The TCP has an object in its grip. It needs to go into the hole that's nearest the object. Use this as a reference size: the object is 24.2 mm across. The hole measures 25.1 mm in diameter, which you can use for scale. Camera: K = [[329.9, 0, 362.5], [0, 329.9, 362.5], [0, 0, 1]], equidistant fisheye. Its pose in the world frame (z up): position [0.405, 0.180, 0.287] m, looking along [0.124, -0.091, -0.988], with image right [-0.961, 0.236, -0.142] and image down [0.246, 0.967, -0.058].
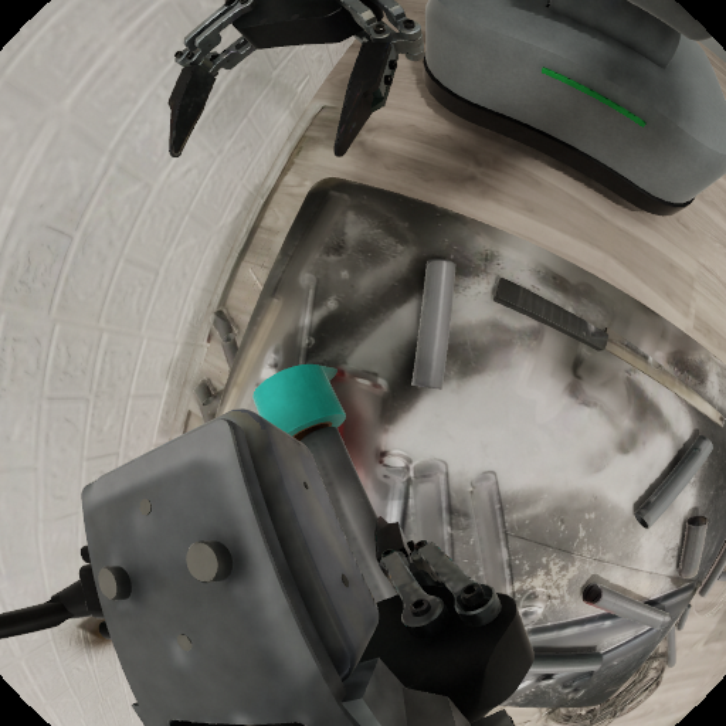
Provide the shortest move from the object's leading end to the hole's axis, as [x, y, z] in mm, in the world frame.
[4.0, 0.9, 1.2]
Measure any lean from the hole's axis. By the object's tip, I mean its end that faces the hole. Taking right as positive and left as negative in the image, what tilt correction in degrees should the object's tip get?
-3°
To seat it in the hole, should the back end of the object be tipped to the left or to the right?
right
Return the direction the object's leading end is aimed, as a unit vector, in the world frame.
[0.25, -0.90, -0.36]
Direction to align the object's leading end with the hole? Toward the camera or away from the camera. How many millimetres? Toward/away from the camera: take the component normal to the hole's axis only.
Can't tell exactly from this view: probably between 4.0 mm toward and 11.0 mm away. A closer look or another angle would help.
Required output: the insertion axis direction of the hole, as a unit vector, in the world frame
[0.27, -0.93, -0.24]
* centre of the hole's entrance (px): (310, 433)
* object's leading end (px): (319, 436)
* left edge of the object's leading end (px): (300, 443)
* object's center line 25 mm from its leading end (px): (334, 474)
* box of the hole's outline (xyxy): [290, 423, 328, 442]
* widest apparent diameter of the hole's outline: 41 px
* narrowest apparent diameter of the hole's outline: 10 px
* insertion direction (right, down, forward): [-0.45, -0.82, 0.36]
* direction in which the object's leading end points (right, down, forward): [-0.40, -0.79, 0.47]
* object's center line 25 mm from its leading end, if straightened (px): (337, 474)
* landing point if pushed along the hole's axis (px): (316, 430)
